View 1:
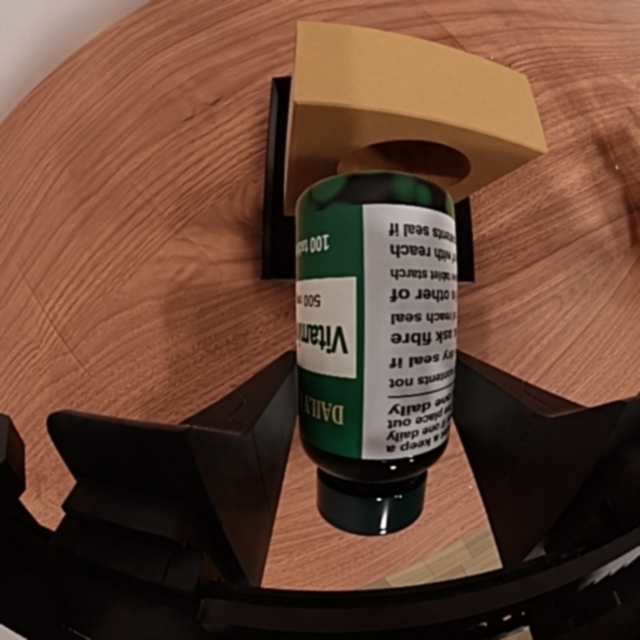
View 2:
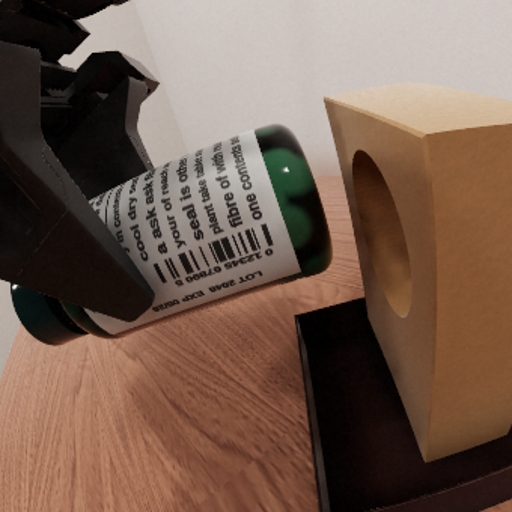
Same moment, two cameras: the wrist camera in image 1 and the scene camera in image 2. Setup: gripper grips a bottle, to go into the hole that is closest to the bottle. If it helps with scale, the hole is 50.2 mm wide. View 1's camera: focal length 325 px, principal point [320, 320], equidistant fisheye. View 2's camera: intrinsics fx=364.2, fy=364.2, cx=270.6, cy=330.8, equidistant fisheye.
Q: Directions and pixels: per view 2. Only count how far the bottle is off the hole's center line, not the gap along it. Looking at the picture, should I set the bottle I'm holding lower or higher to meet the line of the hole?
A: lower
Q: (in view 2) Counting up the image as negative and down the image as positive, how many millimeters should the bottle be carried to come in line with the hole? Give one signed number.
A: +17 mm
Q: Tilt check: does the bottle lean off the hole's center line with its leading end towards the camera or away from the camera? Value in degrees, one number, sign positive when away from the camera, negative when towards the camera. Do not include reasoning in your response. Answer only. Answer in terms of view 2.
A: -0.3
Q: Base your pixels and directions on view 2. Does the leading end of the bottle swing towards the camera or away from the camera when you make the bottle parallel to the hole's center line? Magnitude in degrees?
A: away, 0.3 degrees
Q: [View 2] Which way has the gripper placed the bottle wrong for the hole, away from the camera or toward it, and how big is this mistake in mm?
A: Away from the camera, 10 mm.
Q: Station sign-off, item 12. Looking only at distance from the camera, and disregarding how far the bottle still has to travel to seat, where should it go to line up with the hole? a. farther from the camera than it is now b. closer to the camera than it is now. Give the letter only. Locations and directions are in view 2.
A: b
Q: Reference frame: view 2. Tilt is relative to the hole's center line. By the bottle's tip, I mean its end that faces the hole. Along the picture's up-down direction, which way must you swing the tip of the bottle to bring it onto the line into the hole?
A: Downward
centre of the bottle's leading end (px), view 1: [374, 194]
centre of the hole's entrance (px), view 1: [404, 171]
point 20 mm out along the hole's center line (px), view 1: [407, 222]
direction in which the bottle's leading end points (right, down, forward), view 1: [-0.01, -1.00, -0.06]
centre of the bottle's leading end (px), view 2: [313, 193]
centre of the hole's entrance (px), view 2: [379, 234]
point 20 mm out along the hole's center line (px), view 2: [313, 251]
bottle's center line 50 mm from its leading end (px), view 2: [166, 244]
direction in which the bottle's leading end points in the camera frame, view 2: [0.95, -0.28, -0.15]
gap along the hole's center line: 15 mm
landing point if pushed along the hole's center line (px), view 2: [358, 181]
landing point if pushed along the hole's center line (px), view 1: [372, 153]
